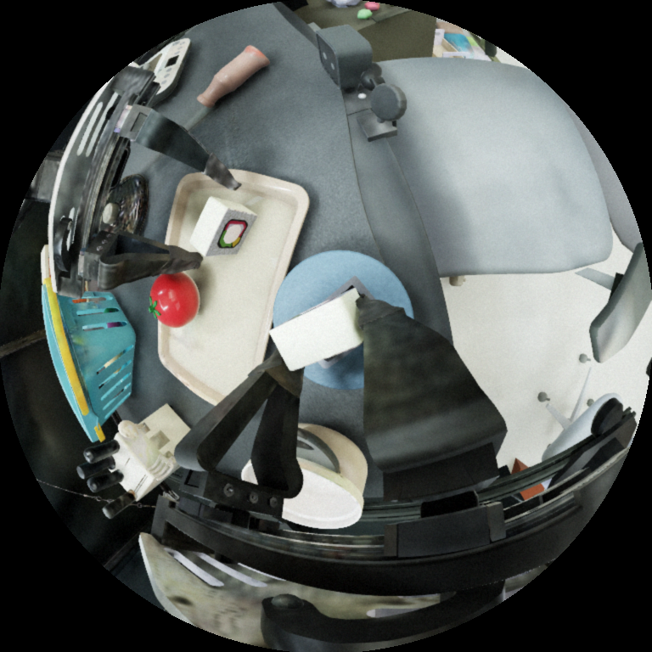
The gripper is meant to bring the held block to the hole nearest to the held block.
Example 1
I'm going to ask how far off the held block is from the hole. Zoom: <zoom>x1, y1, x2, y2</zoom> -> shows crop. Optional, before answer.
<zoom>280, 220, 460, 400</zoom>
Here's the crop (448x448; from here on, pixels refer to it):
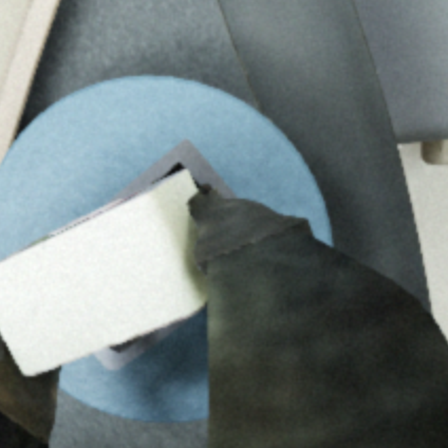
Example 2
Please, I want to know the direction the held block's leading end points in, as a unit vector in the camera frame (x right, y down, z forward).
[0.30, -0.27, 0.91]
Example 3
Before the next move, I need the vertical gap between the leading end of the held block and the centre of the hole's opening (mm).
6.4 mm
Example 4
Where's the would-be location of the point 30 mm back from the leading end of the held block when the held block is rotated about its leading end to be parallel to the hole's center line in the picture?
(94, 286)
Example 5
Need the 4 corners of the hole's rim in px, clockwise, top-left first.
(46, 273), (177, 159), (255, 253), (117, 356)
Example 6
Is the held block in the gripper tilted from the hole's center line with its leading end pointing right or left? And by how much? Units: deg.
Right, 3°
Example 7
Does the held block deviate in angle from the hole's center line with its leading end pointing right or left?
Right
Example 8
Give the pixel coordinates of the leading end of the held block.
(134, 245)
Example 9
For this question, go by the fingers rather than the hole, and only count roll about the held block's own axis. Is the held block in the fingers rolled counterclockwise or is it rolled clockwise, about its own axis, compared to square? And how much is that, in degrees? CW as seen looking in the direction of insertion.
Clockwise, 1°
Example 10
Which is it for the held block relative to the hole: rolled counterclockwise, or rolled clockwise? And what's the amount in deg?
Clockwise, 15°
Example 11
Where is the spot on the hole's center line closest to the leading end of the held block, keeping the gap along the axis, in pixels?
(140, 271)
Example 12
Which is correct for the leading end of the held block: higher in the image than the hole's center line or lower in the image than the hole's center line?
Higher
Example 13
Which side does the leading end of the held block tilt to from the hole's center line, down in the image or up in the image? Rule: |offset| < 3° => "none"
none
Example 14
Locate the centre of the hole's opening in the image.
(146, 263)
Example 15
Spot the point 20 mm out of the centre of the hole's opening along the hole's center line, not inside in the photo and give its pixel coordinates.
(125, 290)
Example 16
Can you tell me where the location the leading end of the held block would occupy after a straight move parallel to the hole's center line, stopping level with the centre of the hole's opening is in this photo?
(140, 238)
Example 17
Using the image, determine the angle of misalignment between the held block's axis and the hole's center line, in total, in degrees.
3°
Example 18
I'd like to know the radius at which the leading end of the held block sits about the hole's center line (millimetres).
6.1 mm
